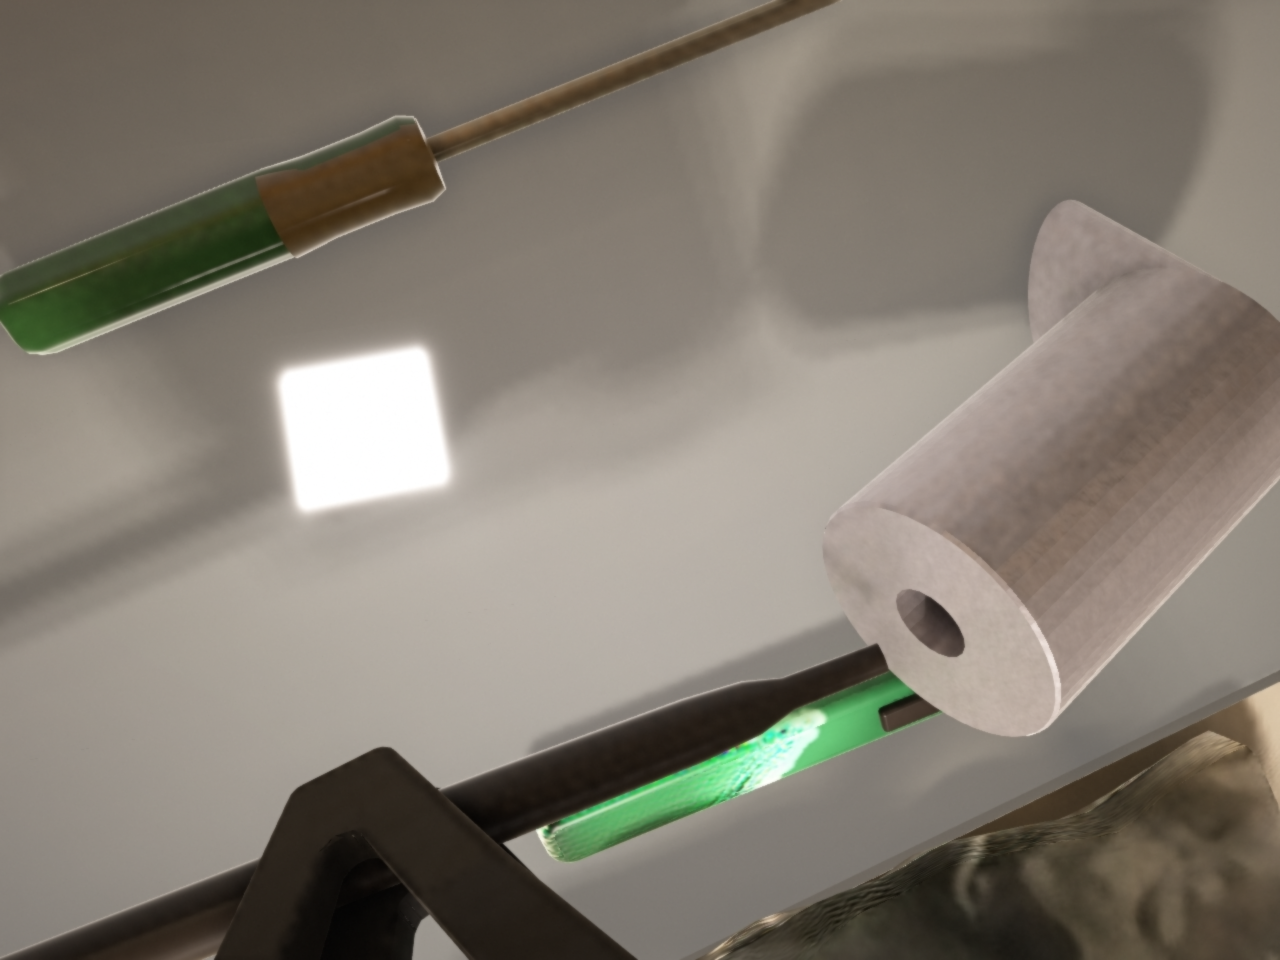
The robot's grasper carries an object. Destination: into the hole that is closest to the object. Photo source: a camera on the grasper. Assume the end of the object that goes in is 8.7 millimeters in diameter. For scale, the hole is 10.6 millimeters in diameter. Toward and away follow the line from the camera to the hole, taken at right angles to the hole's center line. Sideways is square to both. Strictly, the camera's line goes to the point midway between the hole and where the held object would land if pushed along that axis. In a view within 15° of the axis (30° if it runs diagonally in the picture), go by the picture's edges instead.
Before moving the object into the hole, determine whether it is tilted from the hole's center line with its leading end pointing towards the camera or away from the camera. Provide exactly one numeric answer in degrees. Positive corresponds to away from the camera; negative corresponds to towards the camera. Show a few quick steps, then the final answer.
If it were straight, the object would be seen about 64° from end-on
It's seen about 82° from end-on
Its rear end leans 82 - 64 = 18° away from the camera, so its leading end points towards the camera
Answer: -18
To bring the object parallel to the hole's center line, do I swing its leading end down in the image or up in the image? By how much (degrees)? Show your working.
Leading end at [882, 657]
50 mm back along its center line: [519, 796]
If it were straight, that would be at [587, 935]
The difference has a component of 155.9 px up in the image
At about 8.48 px/mm, that's 155.9 / 8.48 = 18.4 mm
Its rear end leans asin(18.4 / 50) = 22° that way, so its leading end points down in the image
Answer: Up, 22°
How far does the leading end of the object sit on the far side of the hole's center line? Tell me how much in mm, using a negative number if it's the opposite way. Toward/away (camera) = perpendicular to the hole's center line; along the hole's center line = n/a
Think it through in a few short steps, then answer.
Leading end at [882, 657], hole at [929, 623]
Gap along the axis ≈ 5.5 mm
Pushed straight in, it lands at [910, 631]
Its miss has a component of 19.1 px away from the camera
Scale that way ≈ 3.67 px/mm
Offset = 19.1 / 3.67 = 5.2 mm
Answer: 5.2
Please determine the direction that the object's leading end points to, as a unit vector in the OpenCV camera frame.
[0.93, -0.36, -0.01]
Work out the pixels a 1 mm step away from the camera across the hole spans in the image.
3.8
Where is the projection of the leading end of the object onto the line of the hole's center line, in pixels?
[901, 650]
